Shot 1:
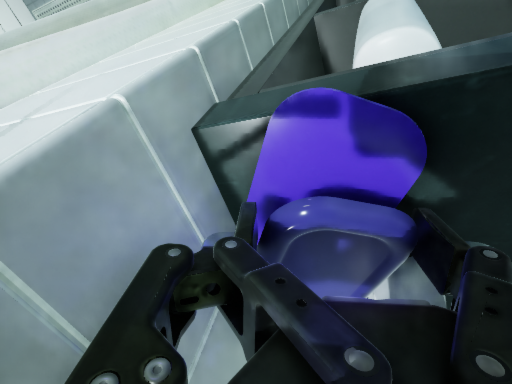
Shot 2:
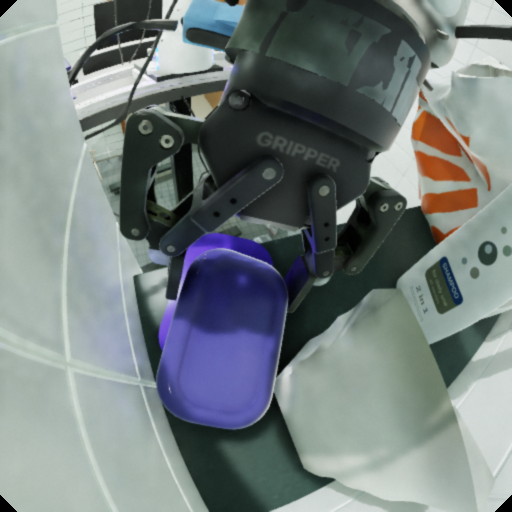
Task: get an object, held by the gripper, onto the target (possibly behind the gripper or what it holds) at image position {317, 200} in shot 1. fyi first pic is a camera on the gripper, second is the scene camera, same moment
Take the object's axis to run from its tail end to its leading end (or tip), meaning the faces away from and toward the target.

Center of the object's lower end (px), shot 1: (316, 270)
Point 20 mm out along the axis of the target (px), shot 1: (312, 227)
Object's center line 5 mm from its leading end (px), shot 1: (316, 278)
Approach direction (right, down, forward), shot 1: [0.27, -0.61, 0.74]
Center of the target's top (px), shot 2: (219, 297)
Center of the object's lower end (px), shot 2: (227, 336)
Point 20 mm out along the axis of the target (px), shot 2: (219, 285)
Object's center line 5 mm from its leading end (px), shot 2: (230, 335)
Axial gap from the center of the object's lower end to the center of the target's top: 17.4 mm
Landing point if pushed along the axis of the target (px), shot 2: (227, 342)
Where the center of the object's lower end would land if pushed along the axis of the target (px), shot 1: (320, 245)
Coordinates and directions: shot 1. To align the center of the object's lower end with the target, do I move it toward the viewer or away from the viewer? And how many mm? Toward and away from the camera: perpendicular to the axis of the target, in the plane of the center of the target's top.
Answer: 32.8 mm toward
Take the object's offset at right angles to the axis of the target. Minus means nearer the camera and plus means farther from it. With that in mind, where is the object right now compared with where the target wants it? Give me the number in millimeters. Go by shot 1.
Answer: +32.8 mm
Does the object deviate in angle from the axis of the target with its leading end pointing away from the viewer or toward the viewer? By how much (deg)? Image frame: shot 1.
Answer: 7 deg toward
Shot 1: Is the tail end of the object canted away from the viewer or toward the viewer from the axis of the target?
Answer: Away
